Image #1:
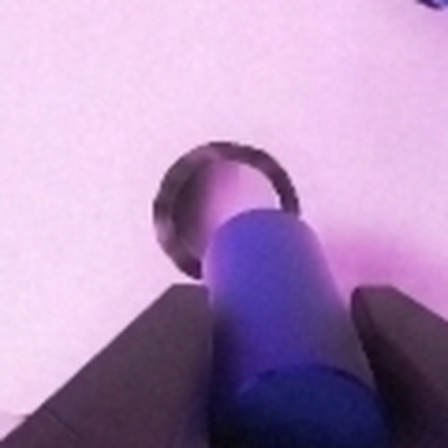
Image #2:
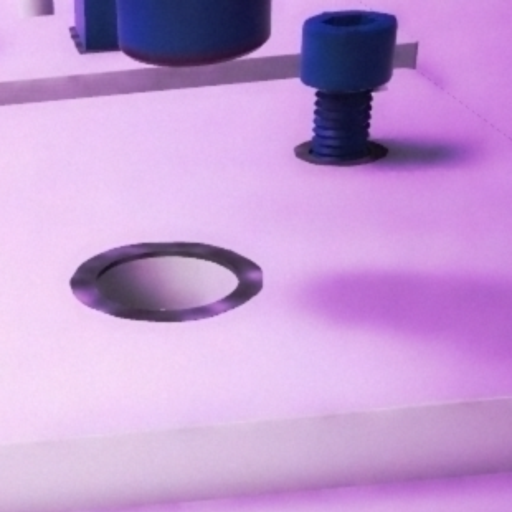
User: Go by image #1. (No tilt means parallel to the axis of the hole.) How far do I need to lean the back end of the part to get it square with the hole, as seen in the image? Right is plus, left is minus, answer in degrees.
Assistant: 2.5°

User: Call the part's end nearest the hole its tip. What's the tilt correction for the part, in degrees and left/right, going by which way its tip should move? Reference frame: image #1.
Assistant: 2.5° left

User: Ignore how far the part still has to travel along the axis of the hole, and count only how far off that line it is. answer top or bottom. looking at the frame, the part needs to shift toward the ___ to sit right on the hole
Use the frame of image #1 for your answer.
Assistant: top

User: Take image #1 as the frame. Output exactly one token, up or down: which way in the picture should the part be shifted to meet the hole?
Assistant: up

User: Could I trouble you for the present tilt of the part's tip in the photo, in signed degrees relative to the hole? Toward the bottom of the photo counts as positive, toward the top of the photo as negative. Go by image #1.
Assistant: -3.5°

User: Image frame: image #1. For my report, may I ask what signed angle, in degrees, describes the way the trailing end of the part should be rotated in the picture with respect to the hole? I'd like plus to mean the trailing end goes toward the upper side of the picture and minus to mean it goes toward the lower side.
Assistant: +3.5°

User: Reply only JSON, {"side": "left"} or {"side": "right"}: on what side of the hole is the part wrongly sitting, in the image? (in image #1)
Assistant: {"side": "right"}

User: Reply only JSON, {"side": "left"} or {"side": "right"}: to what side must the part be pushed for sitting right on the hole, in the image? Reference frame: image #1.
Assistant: {"side": "left"}

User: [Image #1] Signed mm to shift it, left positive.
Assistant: 2.7 mm
